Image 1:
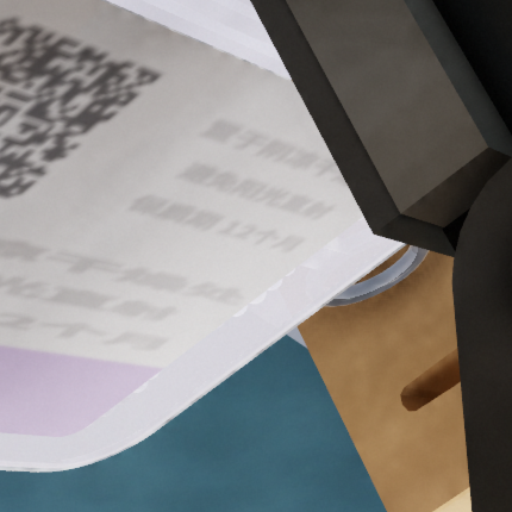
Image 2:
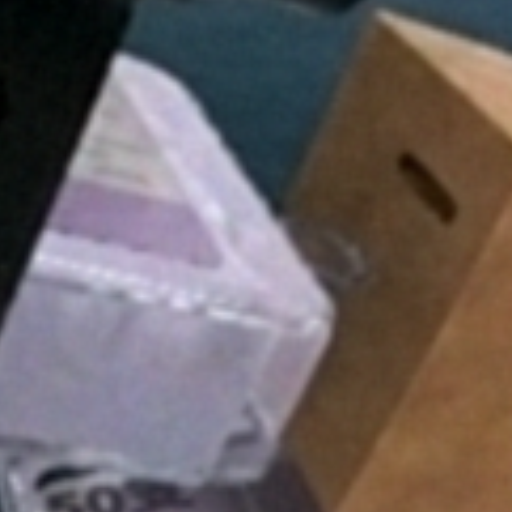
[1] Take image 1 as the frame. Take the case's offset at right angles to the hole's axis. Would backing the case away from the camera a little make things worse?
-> Yes
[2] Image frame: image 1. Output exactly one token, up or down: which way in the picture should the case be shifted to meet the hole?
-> down
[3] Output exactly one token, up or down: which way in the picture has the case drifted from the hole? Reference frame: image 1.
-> up
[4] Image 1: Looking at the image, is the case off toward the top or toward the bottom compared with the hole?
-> It's off toward the top of the image.
